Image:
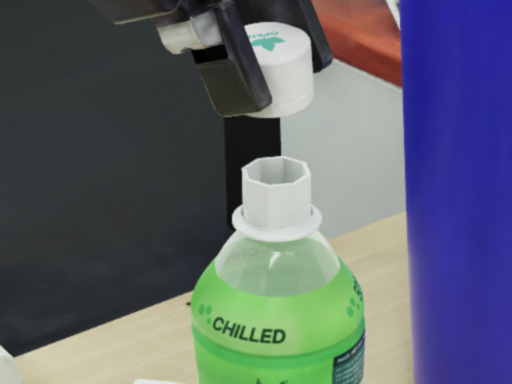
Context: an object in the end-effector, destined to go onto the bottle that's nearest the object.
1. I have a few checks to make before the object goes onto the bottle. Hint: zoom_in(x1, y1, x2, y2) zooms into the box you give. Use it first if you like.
zoom_in(130, 50, 370, 290)
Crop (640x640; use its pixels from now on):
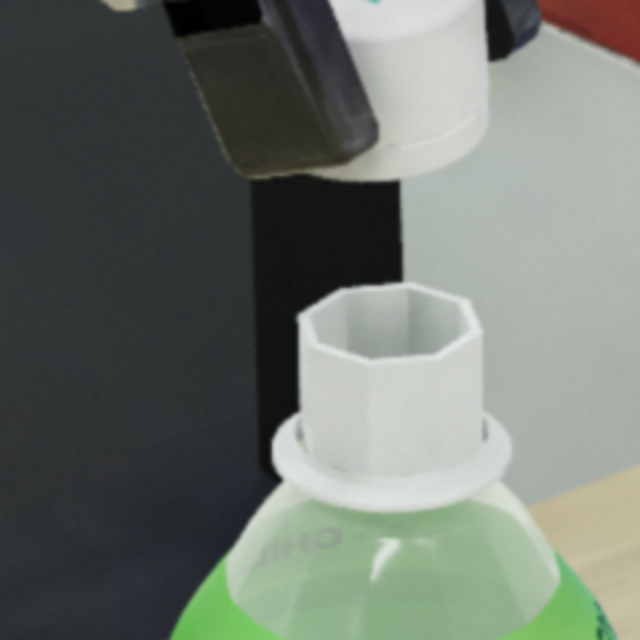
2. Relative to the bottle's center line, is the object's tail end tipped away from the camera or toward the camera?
Toward
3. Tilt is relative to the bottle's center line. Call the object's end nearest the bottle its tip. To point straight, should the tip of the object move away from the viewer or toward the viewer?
toward
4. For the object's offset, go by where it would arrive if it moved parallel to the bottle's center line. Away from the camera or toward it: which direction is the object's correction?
Away from the camera.
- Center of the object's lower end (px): (371, 122)
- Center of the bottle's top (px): (389, 323)
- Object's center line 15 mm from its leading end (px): (367, 18)
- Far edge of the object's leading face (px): (370, 64)
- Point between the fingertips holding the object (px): (395, 109)
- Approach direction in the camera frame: [0.02, 0.89, 0.46]
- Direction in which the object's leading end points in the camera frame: [0.04, 0.83, 0.56]
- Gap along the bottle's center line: 31 mm
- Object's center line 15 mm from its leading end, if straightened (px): (370, 12)
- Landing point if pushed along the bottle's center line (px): (374, 342)
